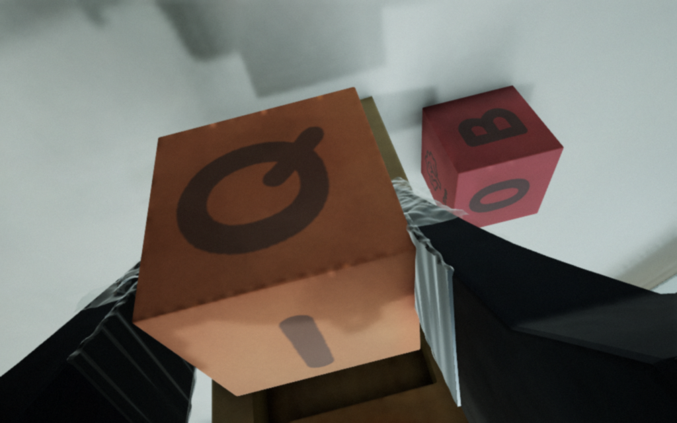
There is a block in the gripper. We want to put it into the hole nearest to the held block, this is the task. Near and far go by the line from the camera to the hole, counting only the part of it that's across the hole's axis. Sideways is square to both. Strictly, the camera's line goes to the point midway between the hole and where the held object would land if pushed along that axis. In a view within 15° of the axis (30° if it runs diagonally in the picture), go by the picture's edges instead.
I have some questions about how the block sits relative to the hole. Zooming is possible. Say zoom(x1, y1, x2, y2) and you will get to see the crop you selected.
zoom(230, 83, 570, 423)
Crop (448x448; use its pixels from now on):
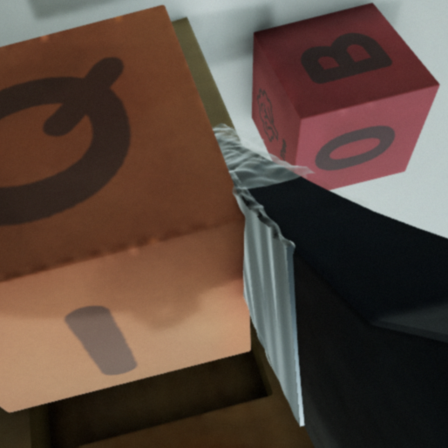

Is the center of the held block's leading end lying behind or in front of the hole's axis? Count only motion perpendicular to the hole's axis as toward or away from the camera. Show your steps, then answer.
Leading end at (110, 274), hole at (129, 312)
Gap along the axis ≈ 16.8 mm
Pushed straight in, it lands at (125, 303)
Its miss has a component of 9.6 px away from the viewer
Scale that way ≈ 3.65 px/mm
Offset = 9.6 / 3.65 = 2.6 mm
Answer: Behind

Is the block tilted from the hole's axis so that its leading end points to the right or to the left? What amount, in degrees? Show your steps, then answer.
Leading end at (110, 274)
30 mm back along its center line: (75, 200)
If it were straight, that would be at (73, 201)
The difference has a component of 3.3 px to the right
At about 5.45 px/mm, that's 3.3 / 5.45 = 0.6 mm
Its tail end leans asin(0.6 / 30) = 1° that way, so its leading end points to the left
Answer: 1° left

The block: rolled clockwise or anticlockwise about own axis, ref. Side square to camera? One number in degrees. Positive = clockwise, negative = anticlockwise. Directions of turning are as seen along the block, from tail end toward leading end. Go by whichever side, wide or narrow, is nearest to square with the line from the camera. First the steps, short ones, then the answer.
Across its leading end, its midline runs from (4, 301) to (216, 246)
Square to the camera, that would run from (8, 324) to (207, 226)
So it's rolled about 13° clockwise
Answer: +13
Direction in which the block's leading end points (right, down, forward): [0.17, 0.61, 0.77]
